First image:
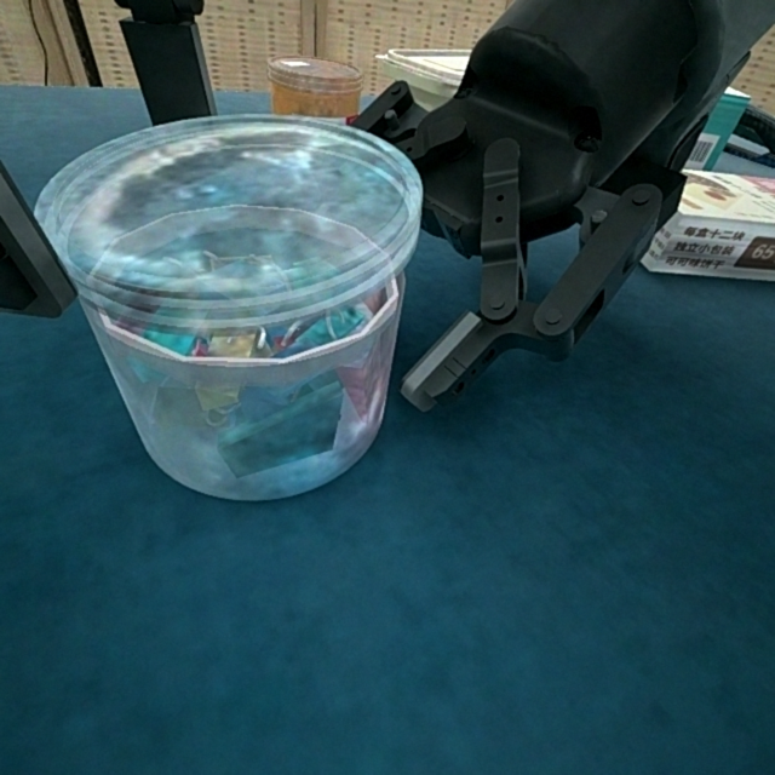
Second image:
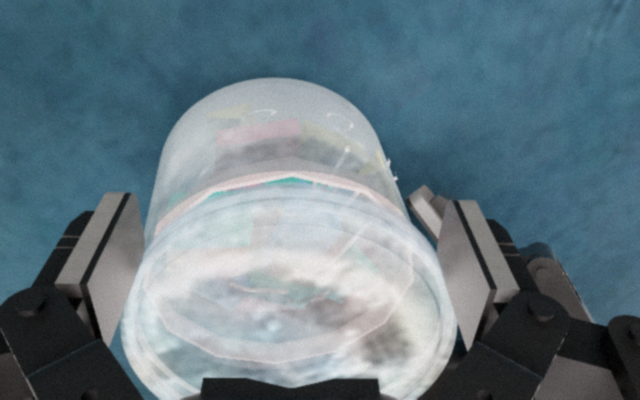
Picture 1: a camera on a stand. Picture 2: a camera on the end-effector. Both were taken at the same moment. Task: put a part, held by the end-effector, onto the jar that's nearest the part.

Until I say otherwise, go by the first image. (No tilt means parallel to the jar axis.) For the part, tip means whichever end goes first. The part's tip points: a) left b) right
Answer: b
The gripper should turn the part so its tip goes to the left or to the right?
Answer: So the tip goes to the left.
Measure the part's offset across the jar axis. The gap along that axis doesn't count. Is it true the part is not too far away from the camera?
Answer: No
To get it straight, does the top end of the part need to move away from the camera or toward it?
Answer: Away
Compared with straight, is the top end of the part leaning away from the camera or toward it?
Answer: Toward
